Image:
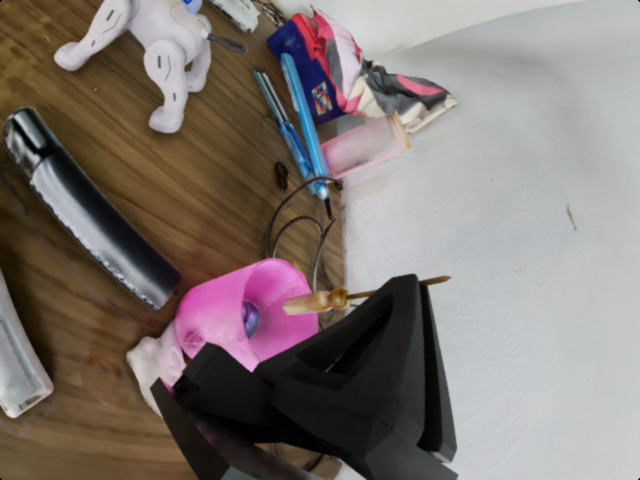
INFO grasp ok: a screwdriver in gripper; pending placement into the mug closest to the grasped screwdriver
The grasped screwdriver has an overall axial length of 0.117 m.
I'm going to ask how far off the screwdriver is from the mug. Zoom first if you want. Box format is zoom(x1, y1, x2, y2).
zoom(190, 210, 390, 410)
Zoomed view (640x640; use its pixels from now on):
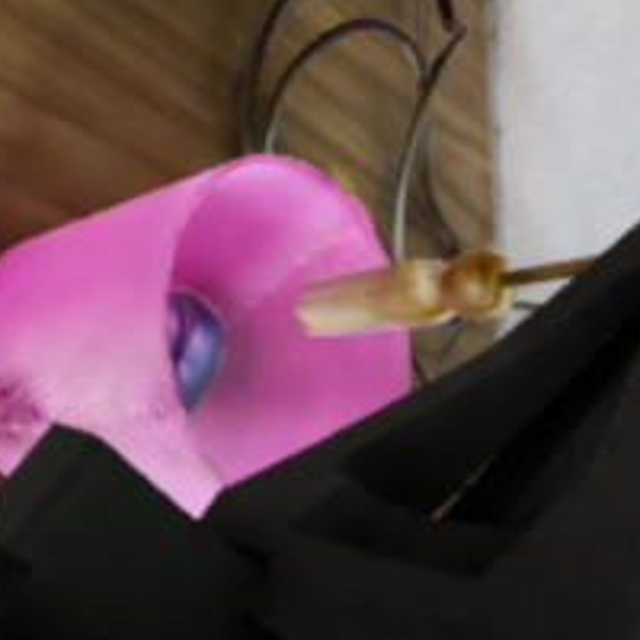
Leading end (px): (311, 309)
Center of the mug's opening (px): (304, 336)
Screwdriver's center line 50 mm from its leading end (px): (477, 284)
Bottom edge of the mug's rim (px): (338, 510)
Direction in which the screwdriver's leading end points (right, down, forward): [-0.67, 0.26, 0.69]
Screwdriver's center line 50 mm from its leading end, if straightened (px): (515, 268)
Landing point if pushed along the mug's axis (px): (300, 311)

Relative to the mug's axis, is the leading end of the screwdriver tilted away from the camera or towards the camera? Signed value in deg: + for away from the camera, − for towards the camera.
15

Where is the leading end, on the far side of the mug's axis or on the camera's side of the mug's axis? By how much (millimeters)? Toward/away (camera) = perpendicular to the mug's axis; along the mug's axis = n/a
Far side, 0.3 mm

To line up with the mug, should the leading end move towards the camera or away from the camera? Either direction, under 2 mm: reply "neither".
neither

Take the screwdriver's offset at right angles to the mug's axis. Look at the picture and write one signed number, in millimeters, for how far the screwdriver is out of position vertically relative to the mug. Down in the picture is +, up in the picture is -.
-5.7 mm

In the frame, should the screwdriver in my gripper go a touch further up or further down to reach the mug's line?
down
